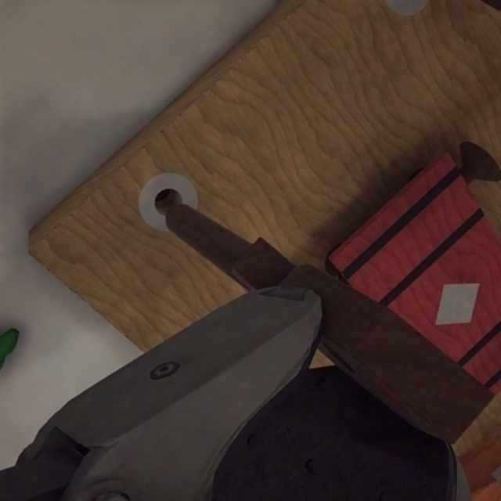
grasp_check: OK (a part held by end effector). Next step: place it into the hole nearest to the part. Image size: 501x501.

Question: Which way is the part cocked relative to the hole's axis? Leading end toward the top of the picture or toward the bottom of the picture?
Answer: down
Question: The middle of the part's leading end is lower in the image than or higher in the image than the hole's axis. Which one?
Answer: higher
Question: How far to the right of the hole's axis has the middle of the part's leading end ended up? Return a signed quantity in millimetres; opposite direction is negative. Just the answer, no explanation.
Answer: -2.8
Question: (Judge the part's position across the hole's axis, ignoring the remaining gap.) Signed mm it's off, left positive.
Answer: 2.8 mm
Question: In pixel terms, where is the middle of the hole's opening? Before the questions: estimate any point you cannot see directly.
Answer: (168, 202)
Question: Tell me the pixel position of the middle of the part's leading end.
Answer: (177, 216)
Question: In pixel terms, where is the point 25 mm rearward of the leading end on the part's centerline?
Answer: (202, 233)
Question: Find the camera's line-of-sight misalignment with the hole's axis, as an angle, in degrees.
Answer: 19°
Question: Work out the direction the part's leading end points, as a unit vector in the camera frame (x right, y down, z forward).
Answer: [-0.43, -0.27, 0.86]
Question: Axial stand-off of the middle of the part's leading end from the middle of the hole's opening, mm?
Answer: 28.0 mm
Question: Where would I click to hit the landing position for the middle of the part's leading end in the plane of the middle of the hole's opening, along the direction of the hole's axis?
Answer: (161, 197)
